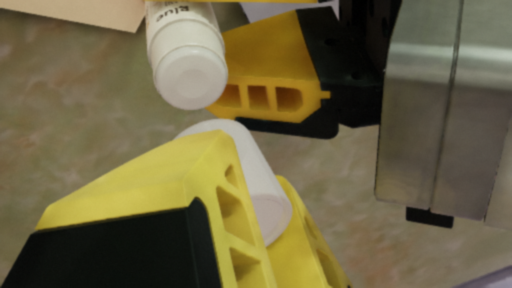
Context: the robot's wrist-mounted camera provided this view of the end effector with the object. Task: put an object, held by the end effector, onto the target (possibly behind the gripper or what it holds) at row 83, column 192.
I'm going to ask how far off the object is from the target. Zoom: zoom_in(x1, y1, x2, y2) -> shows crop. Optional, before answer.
zoom_in(90, 0, 340, 250)
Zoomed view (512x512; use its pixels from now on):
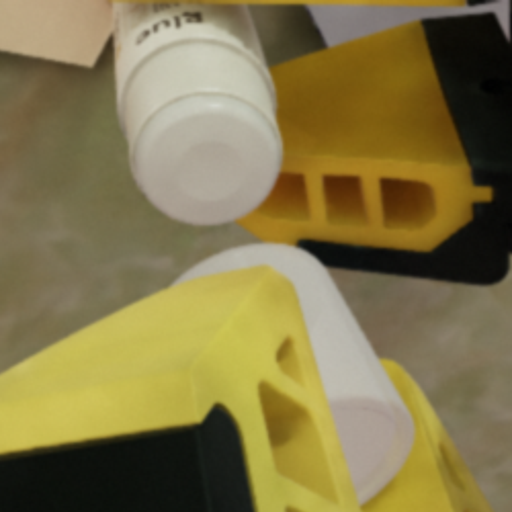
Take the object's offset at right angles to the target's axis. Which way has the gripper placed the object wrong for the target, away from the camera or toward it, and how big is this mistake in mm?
Away from the camera, 9.1 mm.
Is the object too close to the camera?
No.
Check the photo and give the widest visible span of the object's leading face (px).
194 px
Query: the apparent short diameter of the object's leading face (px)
127 px
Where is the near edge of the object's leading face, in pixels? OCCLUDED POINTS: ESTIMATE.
[233, 246]
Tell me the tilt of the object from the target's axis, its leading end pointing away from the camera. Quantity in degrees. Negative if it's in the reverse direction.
-8
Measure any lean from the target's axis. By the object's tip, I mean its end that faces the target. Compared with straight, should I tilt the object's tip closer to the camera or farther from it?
Farther from the camera.
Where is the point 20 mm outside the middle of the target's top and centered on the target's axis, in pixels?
[222, 251]
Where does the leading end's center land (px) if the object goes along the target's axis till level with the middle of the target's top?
[225, 221]
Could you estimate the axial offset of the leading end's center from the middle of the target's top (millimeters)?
22.3 mm
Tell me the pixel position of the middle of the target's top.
[209, 171]
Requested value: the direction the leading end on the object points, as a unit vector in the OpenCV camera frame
[-0.38, -0.67, 0.63]
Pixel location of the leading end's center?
[241, 315]
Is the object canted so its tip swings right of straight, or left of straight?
Left
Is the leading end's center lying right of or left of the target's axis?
Right
